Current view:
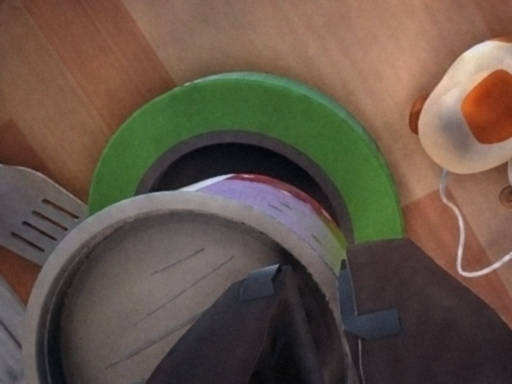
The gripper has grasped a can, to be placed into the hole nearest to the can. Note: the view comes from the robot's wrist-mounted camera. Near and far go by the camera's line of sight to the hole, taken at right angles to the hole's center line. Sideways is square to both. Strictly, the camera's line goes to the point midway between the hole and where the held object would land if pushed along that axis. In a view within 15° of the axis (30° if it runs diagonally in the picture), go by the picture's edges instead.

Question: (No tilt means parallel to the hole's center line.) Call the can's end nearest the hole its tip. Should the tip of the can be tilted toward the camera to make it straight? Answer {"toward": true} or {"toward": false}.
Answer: {"toward": true}
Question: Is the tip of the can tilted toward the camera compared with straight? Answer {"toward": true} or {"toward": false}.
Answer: {"toward": false}
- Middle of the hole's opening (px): (237, 242)
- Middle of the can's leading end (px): (243, 284)
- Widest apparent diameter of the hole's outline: 206 px
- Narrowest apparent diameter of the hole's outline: 183 px
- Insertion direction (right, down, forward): [0.19, -0.32, 0.93]
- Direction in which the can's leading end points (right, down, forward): [0.17, -0.11, 0.98]
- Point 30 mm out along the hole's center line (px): (212, 289)
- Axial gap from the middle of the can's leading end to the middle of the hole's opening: 21.5 mm
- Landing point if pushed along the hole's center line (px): (257, 251)
